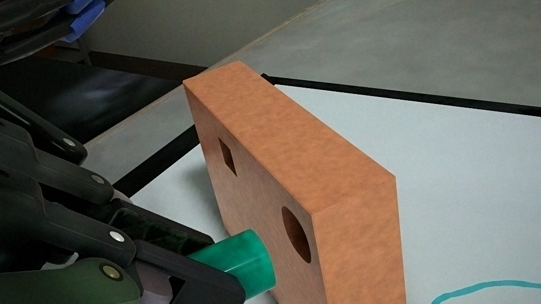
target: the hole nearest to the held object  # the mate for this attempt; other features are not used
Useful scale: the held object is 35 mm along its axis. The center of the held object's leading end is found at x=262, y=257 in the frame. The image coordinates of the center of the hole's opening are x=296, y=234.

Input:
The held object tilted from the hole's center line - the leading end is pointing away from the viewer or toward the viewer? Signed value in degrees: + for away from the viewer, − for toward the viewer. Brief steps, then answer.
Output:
If it were straight, the held object would be seen about 79° from end-on
It's seen about 78° from end-on
Its rear end leans 79 - 78 = 1° toward the viewer, so its leading end points away from the viewer
So: 1
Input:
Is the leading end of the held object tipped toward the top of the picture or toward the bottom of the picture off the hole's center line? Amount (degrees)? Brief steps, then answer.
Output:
Leading end at x=262, y=257
10 mm back along its center line: x=233, y=270
If it were straight, that would be at x=233, y=271
The difference has a component of 0.6 px toward the top of the picture
At about 3.32 px/mm, that's 0.6 / 3.32 = 0.2 mm
Its rear end leans asin(0.2 / 10) = 1° that way, so its leading end points toward the bottom of the picture
So: Down, 1°
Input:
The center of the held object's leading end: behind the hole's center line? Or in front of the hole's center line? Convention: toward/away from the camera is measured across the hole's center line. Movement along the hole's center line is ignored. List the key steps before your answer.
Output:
Leading end at x=262, y=257, hole at x=296, y=234
Gap along the axis ≈ 14.4 mm
Pushed straight in, it lands at x=303, y=238
Its miss has a component of 4.8 px toward the viewer
Scale that way ≈ 0.83 px/mm
Offset = 4.8 / 0.83 = 5.8 mm
So: In front
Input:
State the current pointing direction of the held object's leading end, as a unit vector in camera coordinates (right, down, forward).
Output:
[0.89, -0.35, 0.29]
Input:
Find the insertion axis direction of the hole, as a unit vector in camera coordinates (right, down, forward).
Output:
[0.89, -0.37, 0.28]
